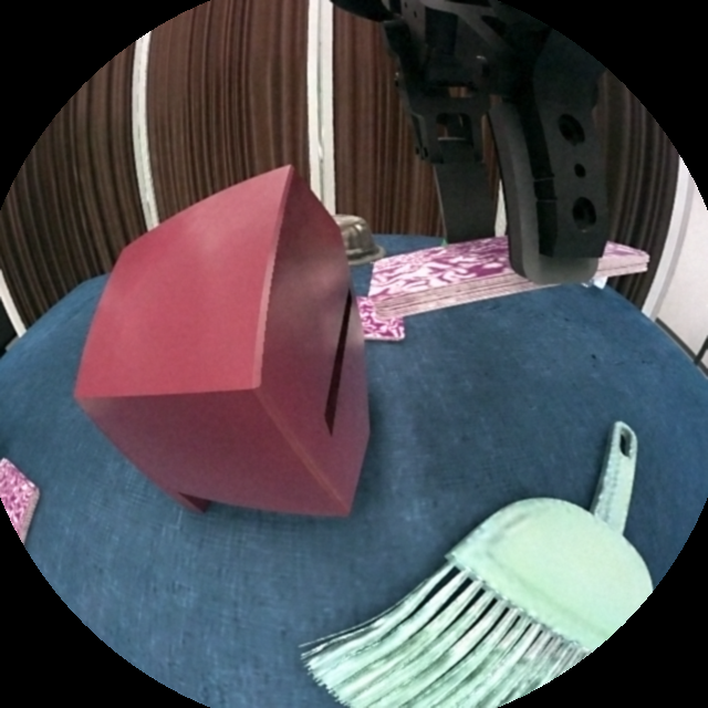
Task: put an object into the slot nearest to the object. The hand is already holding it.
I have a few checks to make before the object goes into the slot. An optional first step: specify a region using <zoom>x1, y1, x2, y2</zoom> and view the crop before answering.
<zoom>290, 190, 670, 570</zoom>
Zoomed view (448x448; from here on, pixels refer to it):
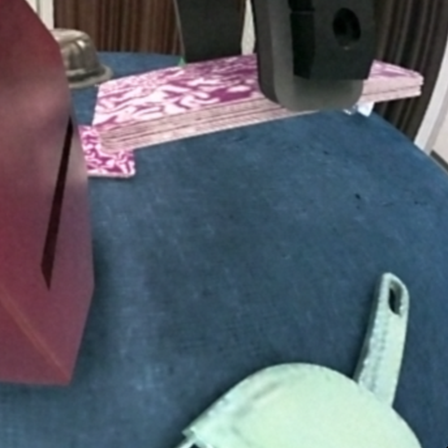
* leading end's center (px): (97, 107)
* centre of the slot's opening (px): (62, 176)
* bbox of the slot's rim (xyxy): [41, 114, 73, 290]
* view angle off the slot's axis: 78 degrees
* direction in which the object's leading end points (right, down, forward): [-0.95, 0.20, 0.22]
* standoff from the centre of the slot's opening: 10.1 mm
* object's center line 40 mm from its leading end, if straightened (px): (238, 92)
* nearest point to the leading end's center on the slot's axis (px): (103, 170)
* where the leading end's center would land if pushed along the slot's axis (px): (61, 113)
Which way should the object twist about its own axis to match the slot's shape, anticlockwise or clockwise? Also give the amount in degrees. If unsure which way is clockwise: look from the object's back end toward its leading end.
anticlockwise, 10 degrees
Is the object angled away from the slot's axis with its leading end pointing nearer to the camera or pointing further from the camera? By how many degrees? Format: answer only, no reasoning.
further, 1 degree
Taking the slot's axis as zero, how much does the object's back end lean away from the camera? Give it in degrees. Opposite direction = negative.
-1
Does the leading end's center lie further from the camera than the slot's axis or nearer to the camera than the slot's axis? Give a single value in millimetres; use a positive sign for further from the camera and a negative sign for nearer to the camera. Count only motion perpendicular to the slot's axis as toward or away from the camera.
11.5
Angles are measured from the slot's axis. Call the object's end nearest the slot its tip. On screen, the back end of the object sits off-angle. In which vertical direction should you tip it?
Down
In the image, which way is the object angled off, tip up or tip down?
Tip down
